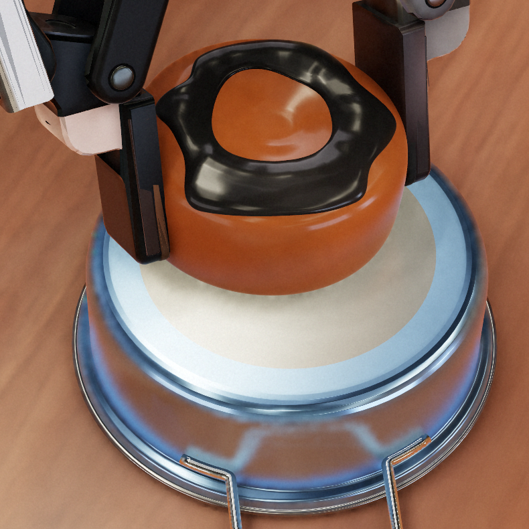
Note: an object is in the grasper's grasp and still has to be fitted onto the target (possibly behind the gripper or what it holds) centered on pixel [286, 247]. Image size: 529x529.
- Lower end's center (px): [261, 201]
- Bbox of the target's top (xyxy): [95, 109, 481, 406]
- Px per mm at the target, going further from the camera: 3.5
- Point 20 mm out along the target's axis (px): [289, 187]
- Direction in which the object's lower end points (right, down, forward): [-0.07, 0.65, 0.76]
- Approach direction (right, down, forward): [0.01, 0.61, 0.80]
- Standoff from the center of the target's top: 6.5 mm
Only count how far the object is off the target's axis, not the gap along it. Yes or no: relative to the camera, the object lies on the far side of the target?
Yes
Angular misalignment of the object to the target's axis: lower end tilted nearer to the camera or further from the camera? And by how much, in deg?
4° nearer
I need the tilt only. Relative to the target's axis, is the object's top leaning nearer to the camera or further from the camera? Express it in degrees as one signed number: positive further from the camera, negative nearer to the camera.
4
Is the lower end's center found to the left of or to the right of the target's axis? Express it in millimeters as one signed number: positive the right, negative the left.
-5.9
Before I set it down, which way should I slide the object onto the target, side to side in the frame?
Right
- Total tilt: 6°
